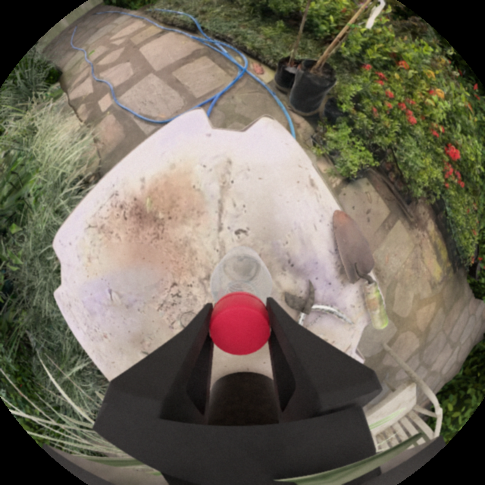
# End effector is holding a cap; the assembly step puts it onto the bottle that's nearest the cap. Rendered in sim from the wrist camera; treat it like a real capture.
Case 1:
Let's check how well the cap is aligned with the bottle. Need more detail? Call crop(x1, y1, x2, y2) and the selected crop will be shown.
crop(180, 250, 300, 370)
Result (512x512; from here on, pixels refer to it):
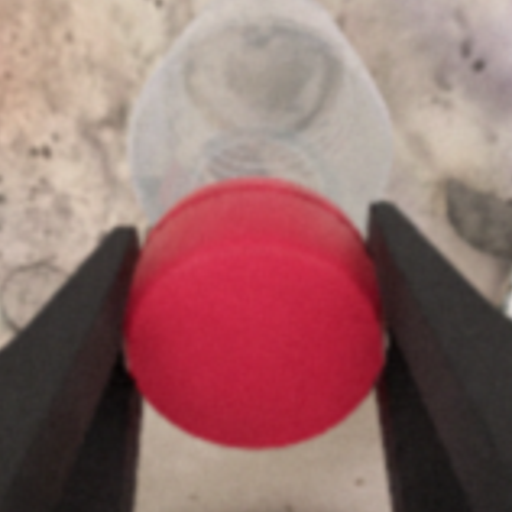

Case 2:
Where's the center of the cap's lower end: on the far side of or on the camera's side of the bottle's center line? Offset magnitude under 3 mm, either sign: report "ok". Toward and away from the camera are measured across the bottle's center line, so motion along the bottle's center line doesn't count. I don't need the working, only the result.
Camera's side

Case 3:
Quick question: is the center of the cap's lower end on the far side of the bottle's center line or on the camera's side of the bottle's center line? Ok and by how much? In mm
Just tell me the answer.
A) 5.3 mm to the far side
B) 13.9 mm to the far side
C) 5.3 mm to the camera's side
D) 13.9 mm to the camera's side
C

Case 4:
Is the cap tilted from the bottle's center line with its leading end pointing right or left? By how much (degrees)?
1 degree left

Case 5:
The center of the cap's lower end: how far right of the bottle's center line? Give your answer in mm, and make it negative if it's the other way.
0.1

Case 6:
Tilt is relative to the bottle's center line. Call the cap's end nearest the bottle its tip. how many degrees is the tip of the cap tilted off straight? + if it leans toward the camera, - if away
+5°

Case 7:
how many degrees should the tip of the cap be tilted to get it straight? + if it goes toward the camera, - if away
-5°
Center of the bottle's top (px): (256, 239)
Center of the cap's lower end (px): (255, 283)
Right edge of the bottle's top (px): (330, 241)
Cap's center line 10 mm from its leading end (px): (254, 321)
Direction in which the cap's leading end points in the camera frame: [-0.01, -0.13, 0.99]
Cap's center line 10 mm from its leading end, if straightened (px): (254, 316)
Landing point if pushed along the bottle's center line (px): (258, 210)
